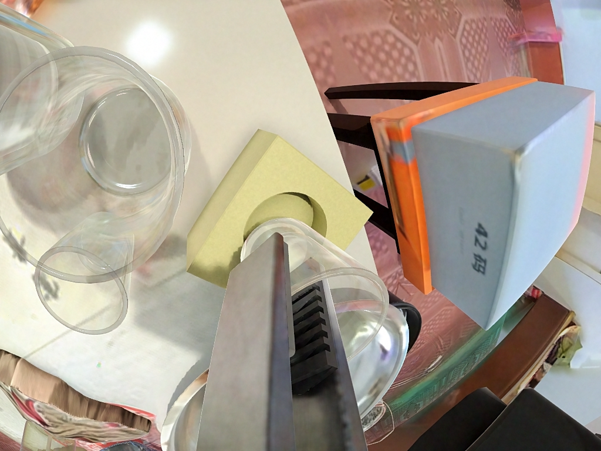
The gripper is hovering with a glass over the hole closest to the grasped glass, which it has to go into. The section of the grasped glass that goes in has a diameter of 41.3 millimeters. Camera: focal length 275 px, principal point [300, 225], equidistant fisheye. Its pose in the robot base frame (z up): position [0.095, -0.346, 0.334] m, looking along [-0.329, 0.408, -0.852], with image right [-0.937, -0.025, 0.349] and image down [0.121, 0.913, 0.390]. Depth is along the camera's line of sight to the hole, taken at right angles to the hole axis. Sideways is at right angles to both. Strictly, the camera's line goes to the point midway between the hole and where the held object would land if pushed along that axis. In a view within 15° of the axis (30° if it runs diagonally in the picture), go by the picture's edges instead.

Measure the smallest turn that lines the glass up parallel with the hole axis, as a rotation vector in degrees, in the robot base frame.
[0, 0, 0]

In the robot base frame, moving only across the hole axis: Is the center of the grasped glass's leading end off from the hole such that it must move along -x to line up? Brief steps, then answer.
Move right ≈ 8.0 mm, along [-0.87, -0.49, 0.00]
Move farther from the camera ≈ -4.3 mm, along [-0.49, 0.87, 0.00]
x: 8.0 × -0.87 + -4.3 × -0.49 = -4.9 mm
Final answer: yes

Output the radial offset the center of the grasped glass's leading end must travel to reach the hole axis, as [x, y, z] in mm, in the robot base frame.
[-5.0, -7.6, 0.0]

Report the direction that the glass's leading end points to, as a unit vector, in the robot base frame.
[0.00, 0.00, -1.00]

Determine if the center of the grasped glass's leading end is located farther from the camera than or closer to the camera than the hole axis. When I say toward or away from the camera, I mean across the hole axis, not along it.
farther

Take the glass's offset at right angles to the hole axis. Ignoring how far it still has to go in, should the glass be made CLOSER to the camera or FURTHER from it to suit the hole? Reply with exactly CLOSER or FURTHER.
CLOSER

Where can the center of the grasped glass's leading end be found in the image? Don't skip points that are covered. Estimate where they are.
[279, 253]

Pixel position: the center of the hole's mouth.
[286, 234]

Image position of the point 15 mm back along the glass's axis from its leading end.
[289, 269]

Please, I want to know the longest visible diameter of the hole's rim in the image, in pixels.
88

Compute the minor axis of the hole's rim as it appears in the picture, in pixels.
75

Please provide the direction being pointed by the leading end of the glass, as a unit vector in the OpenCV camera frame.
[-0.35, -0.39, 0.85]

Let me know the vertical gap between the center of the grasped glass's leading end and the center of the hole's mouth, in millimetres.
3.5

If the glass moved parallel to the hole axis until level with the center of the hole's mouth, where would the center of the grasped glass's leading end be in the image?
[277, 249]

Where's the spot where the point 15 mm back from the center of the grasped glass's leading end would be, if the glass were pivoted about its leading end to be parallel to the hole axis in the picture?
[289, 269]
